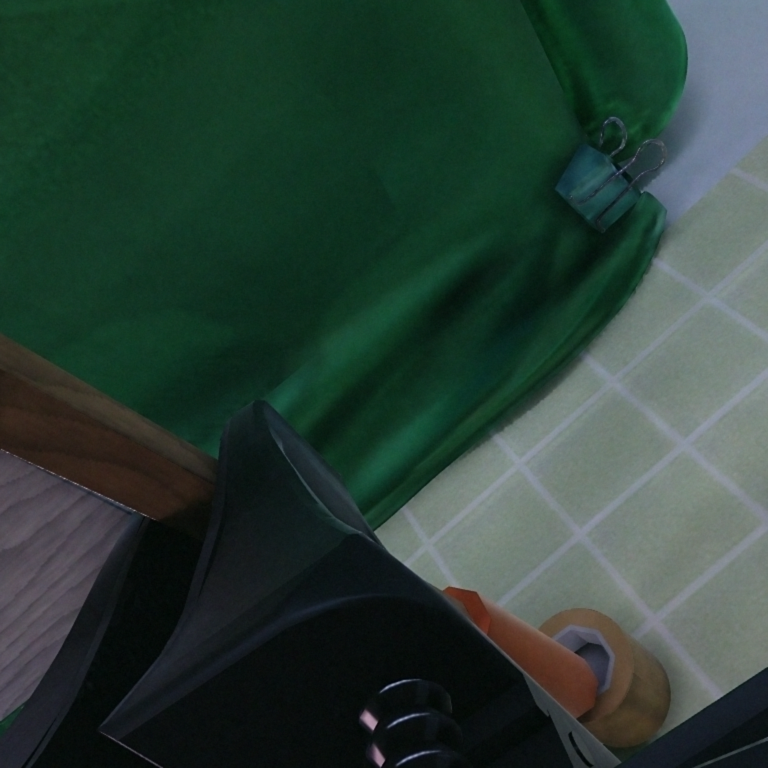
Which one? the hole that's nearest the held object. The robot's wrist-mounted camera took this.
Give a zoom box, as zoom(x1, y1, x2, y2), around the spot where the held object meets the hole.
zoom(440, 558, 650, 768)
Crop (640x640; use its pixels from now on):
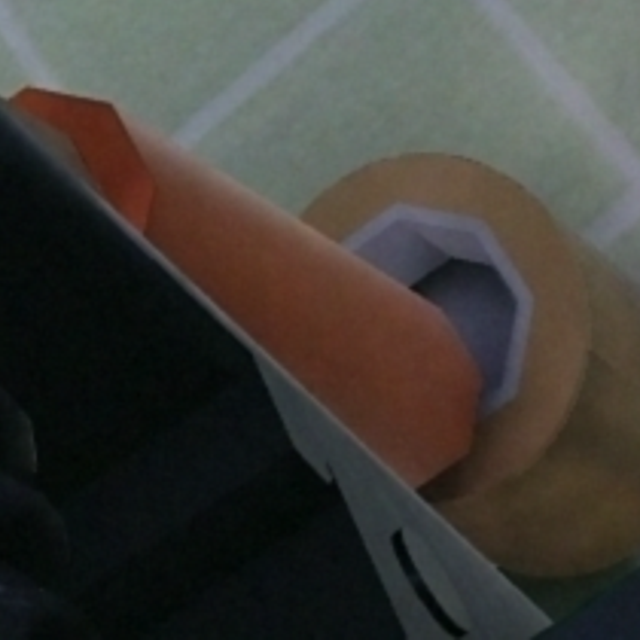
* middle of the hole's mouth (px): (416, 322)
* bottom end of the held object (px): (390, 392)

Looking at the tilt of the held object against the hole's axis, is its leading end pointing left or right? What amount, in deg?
left, 3.1°
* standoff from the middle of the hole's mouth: 3.9 mm

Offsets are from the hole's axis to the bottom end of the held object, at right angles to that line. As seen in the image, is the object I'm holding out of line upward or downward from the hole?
downward

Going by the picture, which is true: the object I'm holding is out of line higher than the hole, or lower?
lower
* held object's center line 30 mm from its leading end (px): (270, 330)
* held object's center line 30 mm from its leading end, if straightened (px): (249, 306)
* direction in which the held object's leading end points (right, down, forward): [0.49, 0.44, 0.75]
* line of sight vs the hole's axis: 24.9°
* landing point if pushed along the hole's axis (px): (406, 402)

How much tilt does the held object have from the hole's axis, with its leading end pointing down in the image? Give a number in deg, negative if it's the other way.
-4.0

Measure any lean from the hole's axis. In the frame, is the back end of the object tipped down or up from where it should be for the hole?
down
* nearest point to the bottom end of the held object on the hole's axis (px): (400, 312)
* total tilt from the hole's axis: 5.1°
